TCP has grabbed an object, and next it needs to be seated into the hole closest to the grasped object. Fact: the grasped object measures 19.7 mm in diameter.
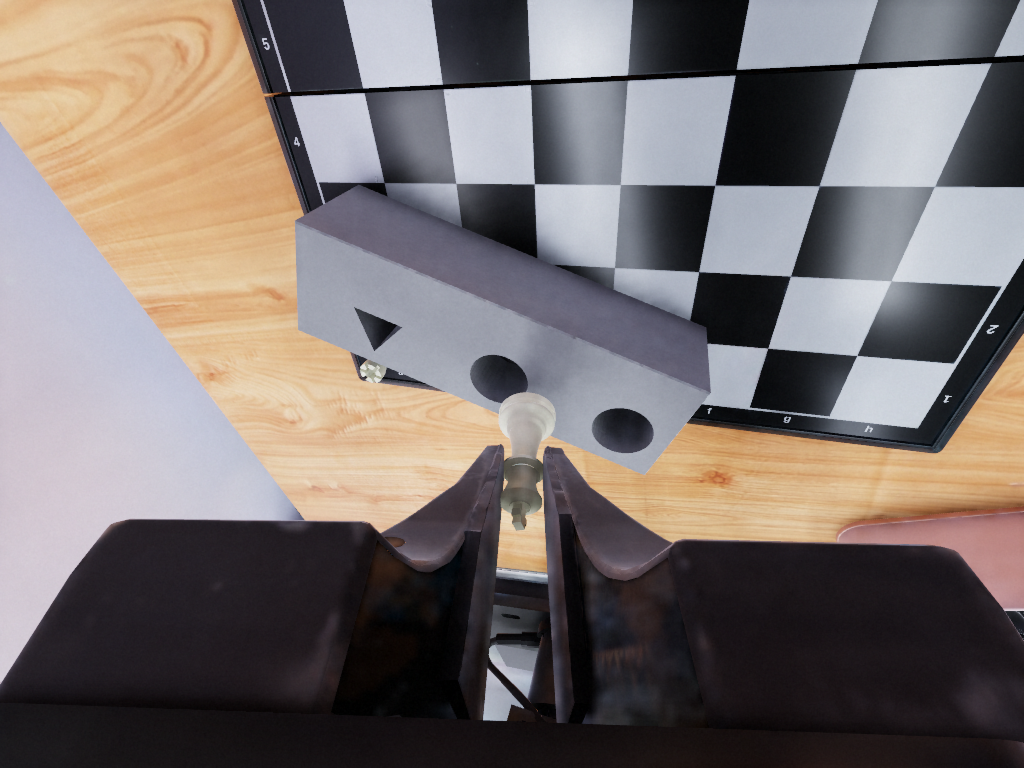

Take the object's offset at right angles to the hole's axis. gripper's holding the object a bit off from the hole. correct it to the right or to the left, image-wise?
to the left

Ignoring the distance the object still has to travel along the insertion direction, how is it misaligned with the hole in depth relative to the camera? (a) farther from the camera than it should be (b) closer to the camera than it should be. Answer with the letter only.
b

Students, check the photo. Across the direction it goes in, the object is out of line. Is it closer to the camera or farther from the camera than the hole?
Closer

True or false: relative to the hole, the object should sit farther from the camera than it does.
True

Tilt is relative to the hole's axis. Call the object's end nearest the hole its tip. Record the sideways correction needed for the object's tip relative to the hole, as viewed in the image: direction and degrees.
Right, 11°

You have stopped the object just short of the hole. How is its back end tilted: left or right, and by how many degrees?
Right, 11°

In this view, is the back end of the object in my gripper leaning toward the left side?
No
